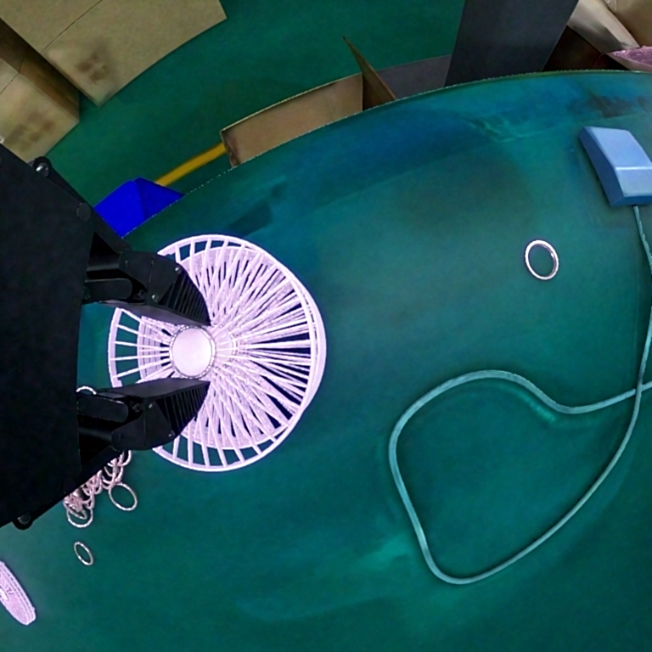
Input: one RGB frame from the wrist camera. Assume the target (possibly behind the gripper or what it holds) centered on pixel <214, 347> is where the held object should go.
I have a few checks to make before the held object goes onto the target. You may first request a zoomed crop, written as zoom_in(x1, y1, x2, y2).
zoom_in(10, 170, 350, 510)
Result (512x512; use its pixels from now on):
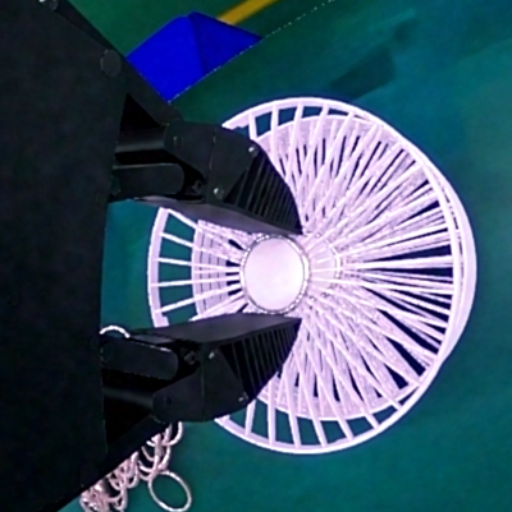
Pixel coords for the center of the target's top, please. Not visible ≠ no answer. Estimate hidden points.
(308, 266)
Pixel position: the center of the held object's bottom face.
(287, 274)
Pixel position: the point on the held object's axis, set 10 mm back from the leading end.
(274, 274)
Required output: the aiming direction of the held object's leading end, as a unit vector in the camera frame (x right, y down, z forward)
[0.12, 0.09, 0.99]
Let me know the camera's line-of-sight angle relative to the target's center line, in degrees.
26
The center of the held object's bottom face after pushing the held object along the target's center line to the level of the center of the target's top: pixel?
(311, 275)
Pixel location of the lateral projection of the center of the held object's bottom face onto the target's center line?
(283, 265)
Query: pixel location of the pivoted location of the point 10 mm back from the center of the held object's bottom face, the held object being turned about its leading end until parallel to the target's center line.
(275, 274)
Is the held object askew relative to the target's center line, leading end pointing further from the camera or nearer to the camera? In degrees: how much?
0°
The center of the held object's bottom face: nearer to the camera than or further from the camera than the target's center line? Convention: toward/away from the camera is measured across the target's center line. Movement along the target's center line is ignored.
Nearer
